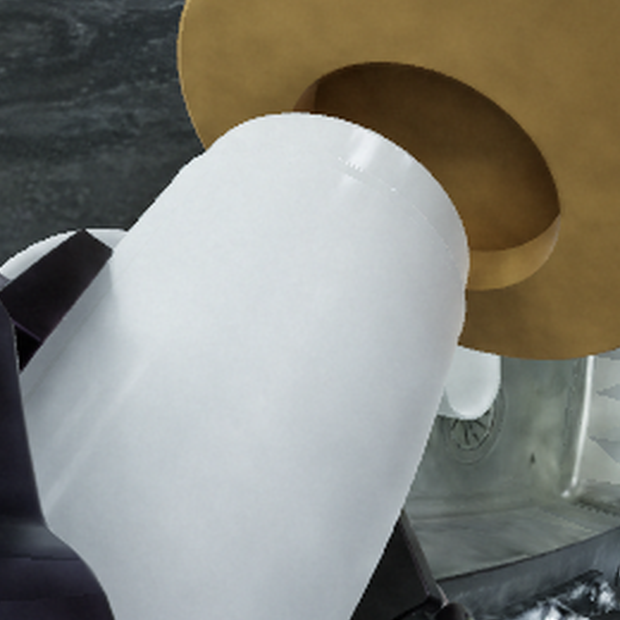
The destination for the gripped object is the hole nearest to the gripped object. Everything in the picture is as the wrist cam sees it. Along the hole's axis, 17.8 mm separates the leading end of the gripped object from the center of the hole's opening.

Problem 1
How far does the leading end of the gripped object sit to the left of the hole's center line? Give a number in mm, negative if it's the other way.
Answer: 12.7
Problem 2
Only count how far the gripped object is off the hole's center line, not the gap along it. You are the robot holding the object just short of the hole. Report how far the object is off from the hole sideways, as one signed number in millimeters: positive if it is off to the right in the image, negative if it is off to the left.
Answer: -12.7 mm
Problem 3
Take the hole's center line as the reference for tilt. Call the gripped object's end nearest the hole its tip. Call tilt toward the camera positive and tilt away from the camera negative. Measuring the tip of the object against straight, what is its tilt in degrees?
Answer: -11°
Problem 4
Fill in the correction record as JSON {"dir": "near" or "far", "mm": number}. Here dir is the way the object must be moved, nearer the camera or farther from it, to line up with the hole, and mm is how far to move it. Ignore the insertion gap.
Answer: {"dir": "near", "mm": 8.9}
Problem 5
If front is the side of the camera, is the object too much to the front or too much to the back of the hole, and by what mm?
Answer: Too much to the back, 8.9 mm.
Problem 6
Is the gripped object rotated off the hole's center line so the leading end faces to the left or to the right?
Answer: Left
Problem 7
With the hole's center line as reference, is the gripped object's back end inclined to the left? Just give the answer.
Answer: No
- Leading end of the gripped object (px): (328, 235)
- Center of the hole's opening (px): (415, 194)
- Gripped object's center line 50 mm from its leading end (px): (227, 419)
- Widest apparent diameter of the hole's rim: 296 px
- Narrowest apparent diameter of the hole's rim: 194 px
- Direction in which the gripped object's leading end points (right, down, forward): [0.49, -0.77, 0.41]
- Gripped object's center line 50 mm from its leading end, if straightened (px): (207, 415)
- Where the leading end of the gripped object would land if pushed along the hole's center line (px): (360, 185)
